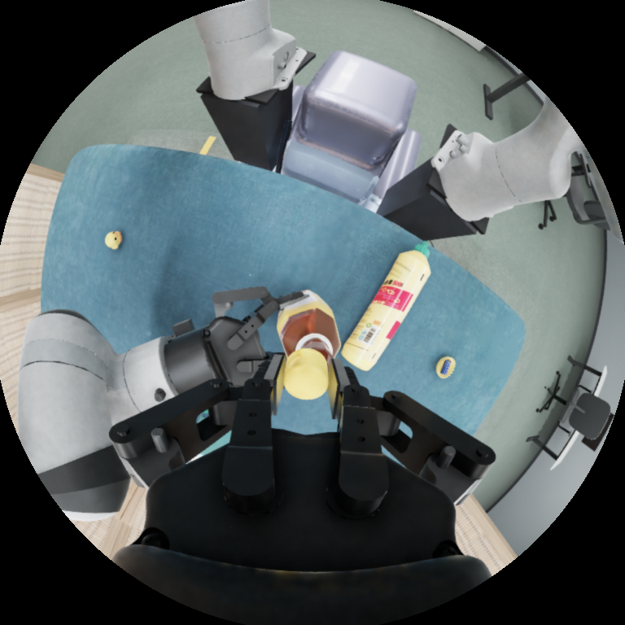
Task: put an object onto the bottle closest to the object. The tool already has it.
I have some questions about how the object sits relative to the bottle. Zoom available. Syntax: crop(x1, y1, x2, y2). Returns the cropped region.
crop(250, 310, 350, 410)
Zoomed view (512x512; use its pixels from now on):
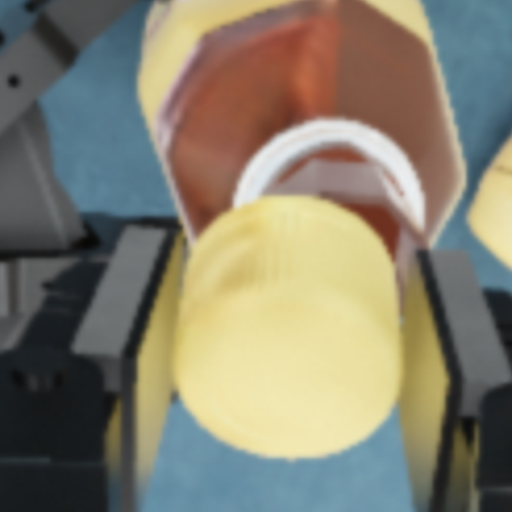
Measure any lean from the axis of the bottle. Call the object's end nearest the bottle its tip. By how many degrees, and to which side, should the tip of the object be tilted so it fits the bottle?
7° to the left
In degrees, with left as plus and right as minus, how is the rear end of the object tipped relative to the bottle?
+7°
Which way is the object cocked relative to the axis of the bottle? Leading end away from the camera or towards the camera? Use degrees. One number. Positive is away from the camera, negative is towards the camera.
-10
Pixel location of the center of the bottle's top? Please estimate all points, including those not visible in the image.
(344, 270)
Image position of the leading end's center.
(294, 286)
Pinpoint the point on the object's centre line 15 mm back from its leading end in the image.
(292, 356)
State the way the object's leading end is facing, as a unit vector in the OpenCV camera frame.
[0.00, -0.38, 0.92]
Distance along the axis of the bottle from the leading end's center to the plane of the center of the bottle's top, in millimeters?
3.9 mm
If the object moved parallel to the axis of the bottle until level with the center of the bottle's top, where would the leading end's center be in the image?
(292, 274)
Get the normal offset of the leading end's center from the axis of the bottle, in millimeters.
7.2 mm
